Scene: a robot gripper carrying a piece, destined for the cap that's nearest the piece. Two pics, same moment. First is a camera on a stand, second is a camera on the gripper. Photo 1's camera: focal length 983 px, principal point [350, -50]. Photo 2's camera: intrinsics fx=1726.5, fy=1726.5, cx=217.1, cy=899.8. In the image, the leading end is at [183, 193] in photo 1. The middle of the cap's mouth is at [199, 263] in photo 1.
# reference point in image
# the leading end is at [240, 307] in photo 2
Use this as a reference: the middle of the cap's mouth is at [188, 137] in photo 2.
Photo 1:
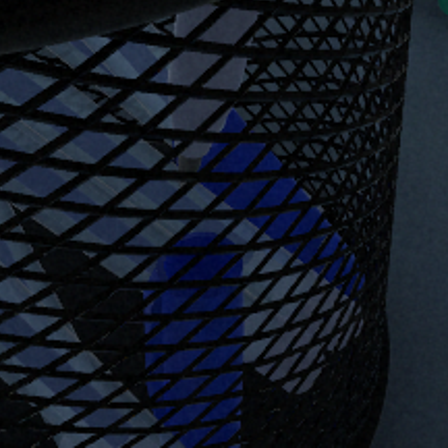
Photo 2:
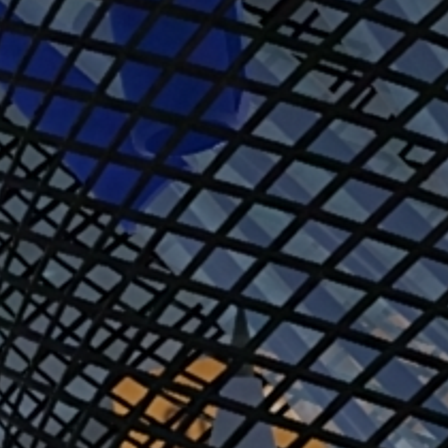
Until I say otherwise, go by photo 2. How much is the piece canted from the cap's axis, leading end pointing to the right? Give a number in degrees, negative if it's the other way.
9.6

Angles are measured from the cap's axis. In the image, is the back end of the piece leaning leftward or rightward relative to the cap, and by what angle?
Leftward, 9.6°

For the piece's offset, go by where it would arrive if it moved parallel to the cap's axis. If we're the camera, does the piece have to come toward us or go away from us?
away from us

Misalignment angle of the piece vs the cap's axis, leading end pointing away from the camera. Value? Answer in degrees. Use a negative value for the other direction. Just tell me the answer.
0.8
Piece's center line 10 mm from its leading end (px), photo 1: [198, 113]
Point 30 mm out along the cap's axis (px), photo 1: [191, 43]
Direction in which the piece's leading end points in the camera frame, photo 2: [-0.01, -1.00, -0.06]
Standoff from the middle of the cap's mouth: 1.6 cm
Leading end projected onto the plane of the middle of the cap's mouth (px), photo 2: [205, 111]
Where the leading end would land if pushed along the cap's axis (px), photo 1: [188, 302]

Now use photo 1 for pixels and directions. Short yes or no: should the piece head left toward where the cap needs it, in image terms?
No

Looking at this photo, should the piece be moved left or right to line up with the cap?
It should be moved right.
